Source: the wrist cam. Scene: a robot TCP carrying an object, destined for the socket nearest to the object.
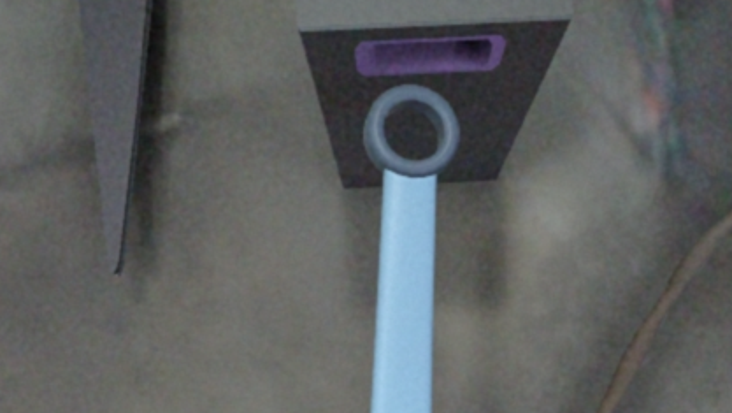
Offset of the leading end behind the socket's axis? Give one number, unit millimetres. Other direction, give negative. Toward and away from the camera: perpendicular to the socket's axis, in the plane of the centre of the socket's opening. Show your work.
Leading end at (413, 88), socket at (429, 56)
Gap along the axis ≈ 5.8 mm
Pushed straight in, it lands at (410, 51)
Its miss has a component of 6.6 px toward the viewer
Scale that way ≈ 2.98 px/mm
Offset = 6.6 / 2.98 = 2.2 mm
Final answer: -2.2
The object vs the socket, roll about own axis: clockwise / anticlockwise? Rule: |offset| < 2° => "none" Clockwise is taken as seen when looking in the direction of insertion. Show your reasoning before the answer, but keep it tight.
Across its leading end, its midline runs from (385, 85) to (441, 92)
Matched to the socket, that would run from (384, 87) to (441, 90)
So it's rolled about 11° clockwise
Final answer: clockwise
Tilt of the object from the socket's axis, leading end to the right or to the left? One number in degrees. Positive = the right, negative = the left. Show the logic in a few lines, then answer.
Leading end at (413, 88)
30 mm back along its center line: (405, 291)
If it were straight, that would be at (428, 290)
The difference has a component of 22.6 px to the left
At about 7.0 px/mm, that's 22.6 / 7.0 = 3.2 mm
Its rear end leans asin(3.2 / 30) = 6° that way, so its leading end points to the right
Final answer: 6
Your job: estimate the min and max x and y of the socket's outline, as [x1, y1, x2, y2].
[367, 38, 494, 73]
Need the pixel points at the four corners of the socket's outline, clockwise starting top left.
(367, 44), (494, 38), (486, 67), (370, 73)
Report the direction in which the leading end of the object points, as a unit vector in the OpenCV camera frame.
[0.03, -0.99, 0.10]
